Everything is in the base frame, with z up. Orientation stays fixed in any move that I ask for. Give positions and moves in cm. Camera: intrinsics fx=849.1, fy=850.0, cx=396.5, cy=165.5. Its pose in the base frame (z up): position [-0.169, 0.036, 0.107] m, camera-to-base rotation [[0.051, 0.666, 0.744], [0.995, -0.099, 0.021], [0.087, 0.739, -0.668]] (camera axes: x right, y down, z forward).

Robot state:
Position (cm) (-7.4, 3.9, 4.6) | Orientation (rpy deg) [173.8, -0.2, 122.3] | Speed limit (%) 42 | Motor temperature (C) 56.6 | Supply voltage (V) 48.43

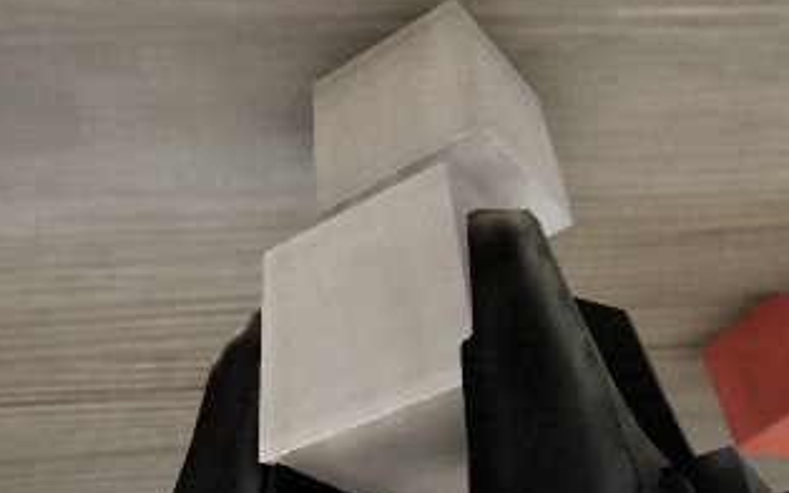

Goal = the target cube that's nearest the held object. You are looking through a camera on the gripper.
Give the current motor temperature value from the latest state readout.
56.6 C

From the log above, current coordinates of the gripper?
(-7.4, 3.9, 4.6)

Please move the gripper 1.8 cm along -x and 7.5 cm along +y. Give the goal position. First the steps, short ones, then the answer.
Now at (-7.4, 3.9, 4.6)
Move by (-1.8, 7.5, 0.0)
x: -7.4 - 1.8 = -9.2
y: 3.9 + 7.5 = 11.4
z: 4.6 + 0.0 = 4.6
So: (-9.2, 11.4, 4.6)

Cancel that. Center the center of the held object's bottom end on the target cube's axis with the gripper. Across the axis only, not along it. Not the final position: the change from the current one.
(0.7, 0.6, 0.0)
